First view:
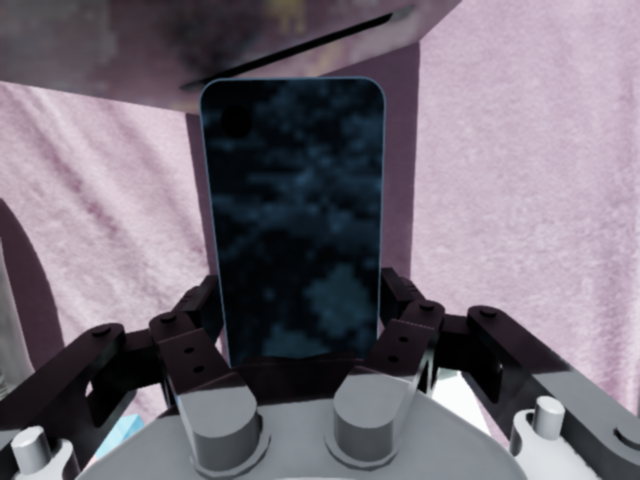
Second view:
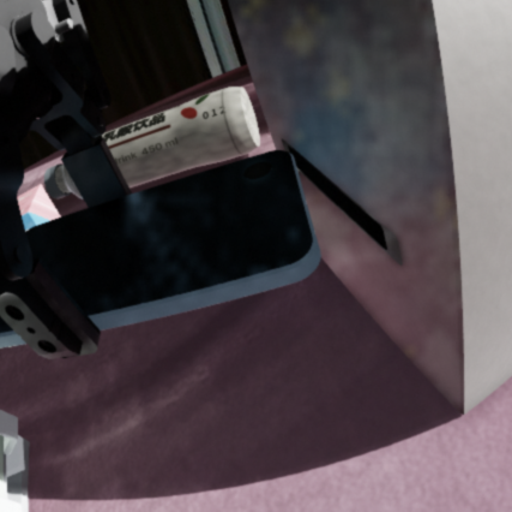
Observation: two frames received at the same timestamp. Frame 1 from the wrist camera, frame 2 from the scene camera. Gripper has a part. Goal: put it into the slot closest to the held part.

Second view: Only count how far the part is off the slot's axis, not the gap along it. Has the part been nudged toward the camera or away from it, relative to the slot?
Away from it

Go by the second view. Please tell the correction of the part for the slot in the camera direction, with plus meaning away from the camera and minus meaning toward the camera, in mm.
-3.9 mm

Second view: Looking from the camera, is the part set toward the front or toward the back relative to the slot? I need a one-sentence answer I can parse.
It is set toward the back.

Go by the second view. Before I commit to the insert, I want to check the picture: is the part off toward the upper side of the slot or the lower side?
It's off toward the upper side in the picture.

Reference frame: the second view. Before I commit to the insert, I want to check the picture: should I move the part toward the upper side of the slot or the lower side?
Move it toward the lower side in the picture.

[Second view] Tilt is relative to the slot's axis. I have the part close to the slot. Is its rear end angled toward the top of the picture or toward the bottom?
Top

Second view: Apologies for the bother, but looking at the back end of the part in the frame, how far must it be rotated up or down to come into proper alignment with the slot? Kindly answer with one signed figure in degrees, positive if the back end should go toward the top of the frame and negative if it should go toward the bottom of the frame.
-10°

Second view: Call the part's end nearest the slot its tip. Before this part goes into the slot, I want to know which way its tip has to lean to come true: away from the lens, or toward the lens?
Away from the lens

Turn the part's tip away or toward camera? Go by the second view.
away
